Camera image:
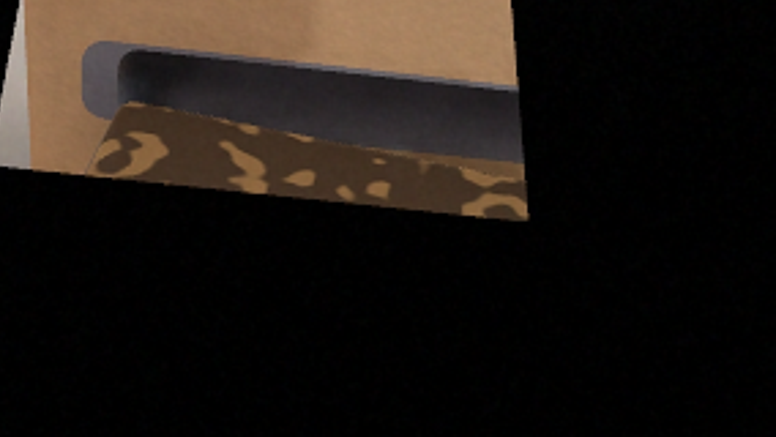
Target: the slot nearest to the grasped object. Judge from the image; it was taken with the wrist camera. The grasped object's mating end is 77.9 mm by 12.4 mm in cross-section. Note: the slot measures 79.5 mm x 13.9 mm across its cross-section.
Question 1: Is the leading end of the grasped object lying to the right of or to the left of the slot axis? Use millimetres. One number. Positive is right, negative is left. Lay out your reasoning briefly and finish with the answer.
Leading end at (349, 165), slot at (347, 107)
Gap along the axis ≈ 14.6 mm
Pushed straight in, it lands at (347, 116)
Its miss has a component of 0.8 px left
Scale that way ≈ 5.73 px/mm
Offset = 0.8 / 5.73 = 0.1 mm
=> -0.1

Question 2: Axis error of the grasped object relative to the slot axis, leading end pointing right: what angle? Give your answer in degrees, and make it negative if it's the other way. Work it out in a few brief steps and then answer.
Leading end at (349, 165)
10 mm back along its center line: (340, 203)
If it were straight, that would be at (350, 203)
The difference has a component of 10.3 px left
At about 6.3 px/mm, that's 10.3 / 6.3 = 1.6 mm
Its tail end leans asin(1.6 / 10) = 9° that way, so its leading end points right
=> 9

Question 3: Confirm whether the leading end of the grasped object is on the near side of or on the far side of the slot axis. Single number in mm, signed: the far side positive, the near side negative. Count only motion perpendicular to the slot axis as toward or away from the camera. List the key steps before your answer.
Leading end at (349, 165), slot at (347, 107)
Gap along the axis ≈ 14.6 mm
Pushed straight in, it lands at (347, 116)
Its miss has a component of 9.4 px to the far side
Scale that way ≈ 4.79 px/mm
Offset = 9.4 / 4.79 = 2.0 mm
=> 2.0

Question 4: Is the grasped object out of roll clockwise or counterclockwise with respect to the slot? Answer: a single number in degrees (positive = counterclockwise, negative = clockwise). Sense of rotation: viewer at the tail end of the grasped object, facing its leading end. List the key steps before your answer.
Across its leading end, its midline runs from (124, 119) to (575, 212)
Matched to the slot, that would run from (124, 120) to (576, 211)
So it's rolled about 0°
=> 0

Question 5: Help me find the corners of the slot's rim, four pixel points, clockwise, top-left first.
(117, 47), (579, 98), (559, 162), (116, 116)

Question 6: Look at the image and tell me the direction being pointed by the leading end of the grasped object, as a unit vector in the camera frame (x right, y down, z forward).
[0.15, -0.65, 0.75]
